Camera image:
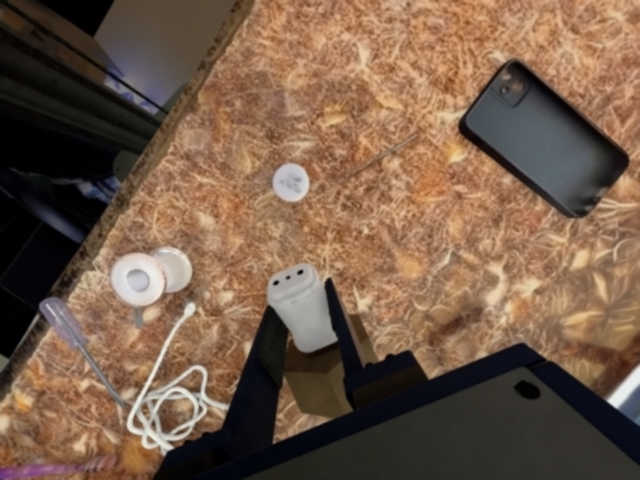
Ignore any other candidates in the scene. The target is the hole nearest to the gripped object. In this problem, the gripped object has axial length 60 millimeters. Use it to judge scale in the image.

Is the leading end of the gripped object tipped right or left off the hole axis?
Right

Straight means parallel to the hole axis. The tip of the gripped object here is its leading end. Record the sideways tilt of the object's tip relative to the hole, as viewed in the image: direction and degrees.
Right, 6°

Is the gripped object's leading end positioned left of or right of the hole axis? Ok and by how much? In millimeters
0 mm

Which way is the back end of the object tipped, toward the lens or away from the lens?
Toward the lens

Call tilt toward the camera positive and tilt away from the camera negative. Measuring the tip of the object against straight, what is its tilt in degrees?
-24°
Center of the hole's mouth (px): (324, 339)
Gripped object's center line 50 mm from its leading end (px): (294, 287)
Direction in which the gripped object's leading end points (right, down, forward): [0.36, 0.79, 0.50]
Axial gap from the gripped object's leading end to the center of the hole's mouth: 10 mm
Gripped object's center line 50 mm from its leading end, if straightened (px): (296, 272)
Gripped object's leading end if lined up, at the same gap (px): (319, 328)
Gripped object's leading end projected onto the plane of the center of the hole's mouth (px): (324, 339)
